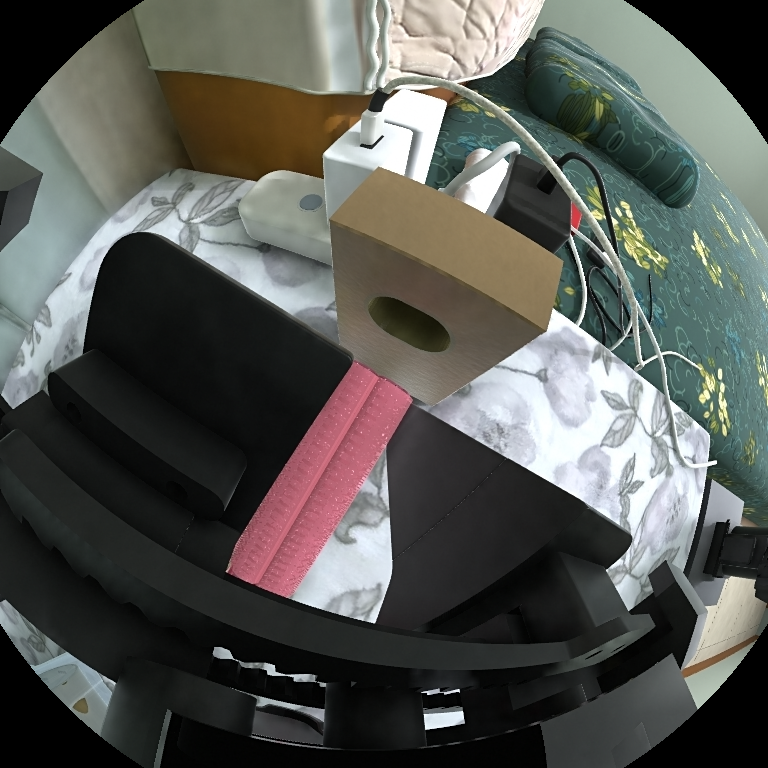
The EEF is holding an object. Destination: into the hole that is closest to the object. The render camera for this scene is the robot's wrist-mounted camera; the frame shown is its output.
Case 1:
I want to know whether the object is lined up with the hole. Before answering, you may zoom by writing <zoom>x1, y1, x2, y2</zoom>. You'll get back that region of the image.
<zoom>120, 260, 550, 690</zoom>
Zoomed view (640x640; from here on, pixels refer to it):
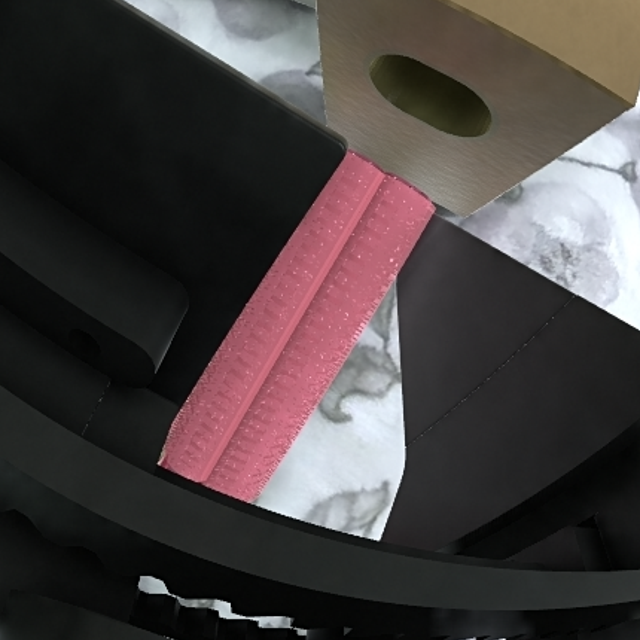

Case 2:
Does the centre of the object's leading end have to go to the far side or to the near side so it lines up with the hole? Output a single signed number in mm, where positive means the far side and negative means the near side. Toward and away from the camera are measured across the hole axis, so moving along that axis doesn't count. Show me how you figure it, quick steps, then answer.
Leading end at (384, 174), hole at (428, 98)
Gap along the axis ≈ 17.4 mm
Pushed straight in, it lands at (418, 111)
Its miss has a component of 15.6 px to the far side
Scale that way ≈ 1.85 px/mm
Offset = 15.6 / 1.85 = 8.4 mm
Final answer: -8.4

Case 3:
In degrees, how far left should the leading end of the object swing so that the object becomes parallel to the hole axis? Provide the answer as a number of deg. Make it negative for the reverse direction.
2

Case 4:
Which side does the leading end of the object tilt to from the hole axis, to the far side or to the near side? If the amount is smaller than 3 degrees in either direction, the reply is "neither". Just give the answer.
near side

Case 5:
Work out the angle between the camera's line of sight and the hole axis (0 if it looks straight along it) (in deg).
64 degrees

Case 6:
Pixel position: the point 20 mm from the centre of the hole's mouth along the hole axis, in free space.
(386, 177)

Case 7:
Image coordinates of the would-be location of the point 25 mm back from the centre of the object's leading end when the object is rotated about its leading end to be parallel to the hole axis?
(329, 274)
